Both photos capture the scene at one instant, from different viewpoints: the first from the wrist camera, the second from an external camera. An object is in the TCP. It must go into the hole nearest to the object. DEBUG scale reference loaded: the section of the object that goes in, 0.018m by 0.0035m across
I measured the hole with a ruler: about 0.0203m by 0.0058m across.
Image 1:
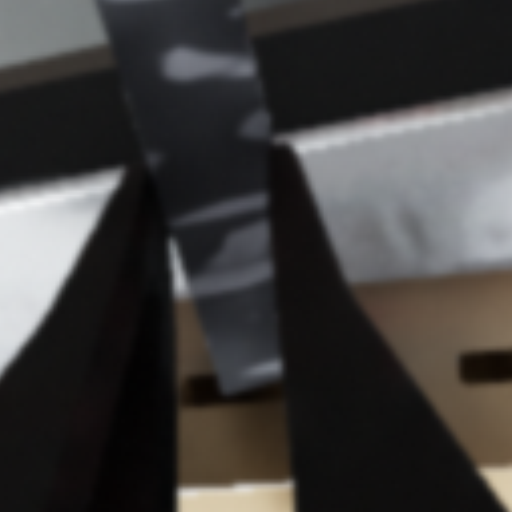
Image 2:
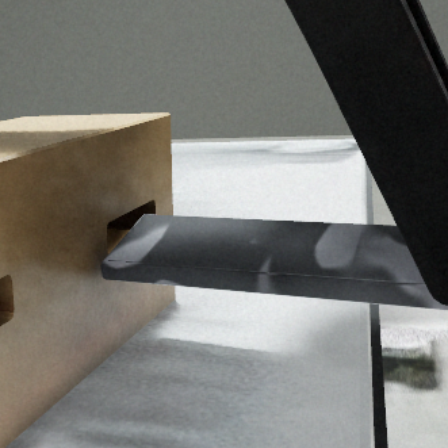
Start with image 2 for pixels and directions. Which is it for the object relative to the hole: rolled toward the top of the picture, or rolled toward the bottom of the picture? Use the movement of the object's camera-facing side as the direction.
Down

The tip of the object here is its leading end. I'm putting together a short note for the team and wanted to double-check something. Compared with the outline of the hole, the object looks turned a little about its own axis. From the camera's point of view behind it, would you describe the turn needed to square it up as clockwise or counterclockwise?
Clockwise

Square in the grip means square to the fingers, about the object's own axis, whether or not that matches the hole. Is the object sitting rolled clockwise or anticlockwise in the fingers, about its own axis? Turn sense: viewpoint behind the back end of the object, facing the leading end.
Anticlockwise

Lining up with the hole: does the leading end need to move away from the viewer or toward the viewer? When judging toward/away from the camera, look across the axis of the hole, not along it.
Away

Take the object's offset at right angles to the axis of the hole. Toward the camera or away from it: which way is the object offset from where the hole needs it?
Toward

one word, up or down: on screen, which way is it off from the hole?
down

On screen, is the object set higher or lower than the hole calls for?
lower
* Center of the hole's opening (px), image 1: [238, 387]
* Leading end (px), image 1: [271, 374]
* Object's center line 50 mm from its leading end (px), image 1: [221, 189]
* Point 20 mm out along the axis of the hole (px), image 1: [219, 322]
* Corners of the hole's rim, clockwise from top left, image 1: [181, 376], [295, 367], [297, 399], [180, 408]
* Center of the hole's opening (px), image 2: [133, 227]
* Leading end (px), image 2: [123, 245]
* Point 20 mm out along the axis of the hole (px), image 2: [256, 234]
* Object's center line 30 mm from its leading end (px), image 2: [325, 258]
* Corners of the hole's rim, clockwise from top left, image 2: [106, 223], [155, 198], [156, 230], [108, 260]
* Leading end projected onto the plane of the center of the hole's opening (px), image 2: [118, 244]
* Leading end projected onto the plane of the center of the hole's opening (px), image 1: [272, 376]
